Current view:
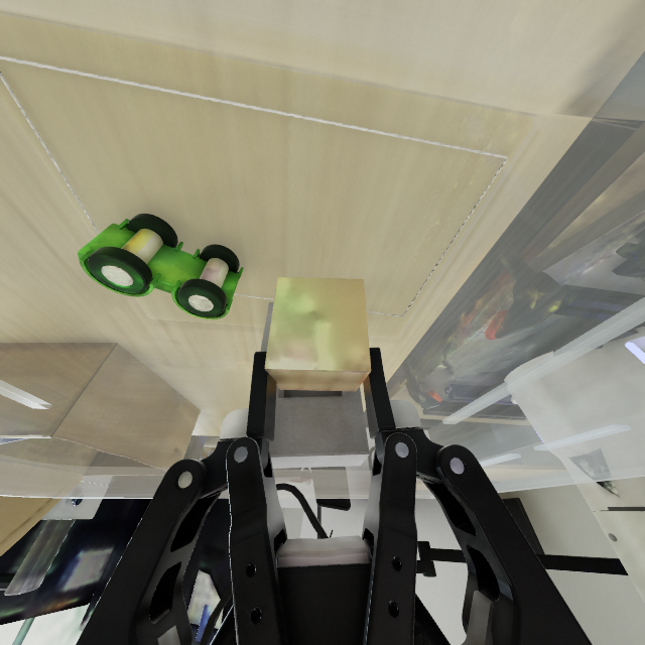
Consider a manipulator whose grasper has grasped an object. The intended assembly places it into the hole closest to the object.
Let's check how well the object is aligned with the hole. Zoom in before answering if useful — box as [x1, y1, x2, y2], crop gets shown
[250, 290, 450, 490]
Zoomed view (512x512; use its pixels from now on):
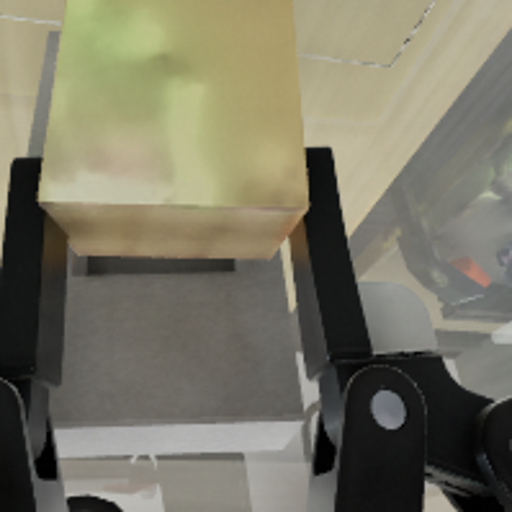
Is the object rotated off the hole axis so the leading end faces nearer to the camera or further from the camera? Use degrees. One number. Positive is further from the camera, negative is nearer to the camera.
13
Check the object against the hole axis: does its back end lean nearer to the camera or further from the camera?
Nearer
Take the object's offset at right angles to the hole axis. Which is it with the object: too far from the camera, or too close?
Too close to the camera, 6 mm.
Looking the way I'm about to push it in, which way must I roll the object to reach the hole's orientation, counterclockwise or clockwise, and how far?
Counterclockwise, 3°.
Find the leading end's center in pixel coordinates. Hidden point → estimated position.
(176, 157)
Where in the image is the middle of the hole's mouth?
(159, 189)
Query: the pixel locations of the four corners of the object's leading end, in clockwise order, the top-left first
(95, 69), (262, 73), (271, 260), (76, 255)
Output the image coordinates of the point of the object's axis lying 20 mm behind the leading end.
(176, 127)
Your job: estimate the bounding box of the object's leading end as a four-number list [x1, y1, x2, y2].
[76, 69, 271, 260]
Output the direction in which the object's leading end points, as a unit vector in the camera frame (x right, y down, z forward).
[-0.01, 0.46, 0.89]
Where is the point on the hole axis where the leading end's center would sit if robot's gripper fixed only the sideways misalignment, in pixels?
(156, 137)
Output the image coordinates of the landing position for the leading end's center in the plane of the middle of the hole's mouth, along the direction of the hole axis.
(176, 208)
